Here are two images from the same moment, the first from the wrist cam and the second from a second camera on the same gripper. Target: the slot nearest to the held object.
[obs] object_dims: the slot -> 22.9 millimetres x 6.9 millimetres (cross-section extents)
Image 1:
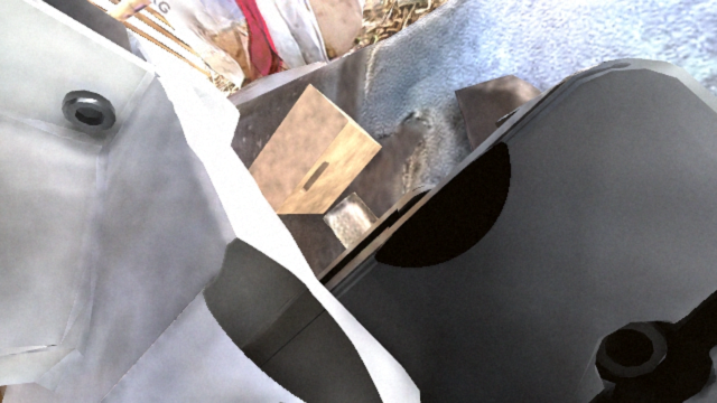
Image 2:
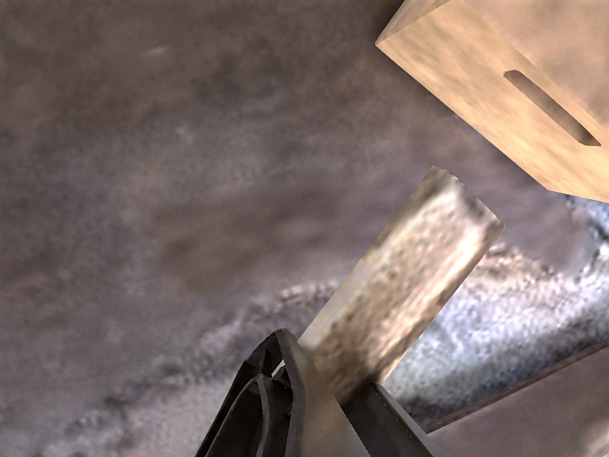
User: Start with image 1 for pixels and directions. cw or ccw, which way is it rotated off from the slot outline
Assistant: cw
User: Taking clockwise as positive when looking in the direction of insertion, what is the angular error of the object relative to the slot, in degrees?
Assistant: 20°
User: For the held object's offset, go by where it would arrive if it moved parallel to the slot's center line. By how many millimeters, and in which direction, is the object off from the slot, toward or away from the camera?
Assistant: 3 mm away from the camera
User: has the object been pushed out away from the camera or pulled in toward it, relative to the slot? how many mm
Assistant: pushed out away from the camera, 3 mm
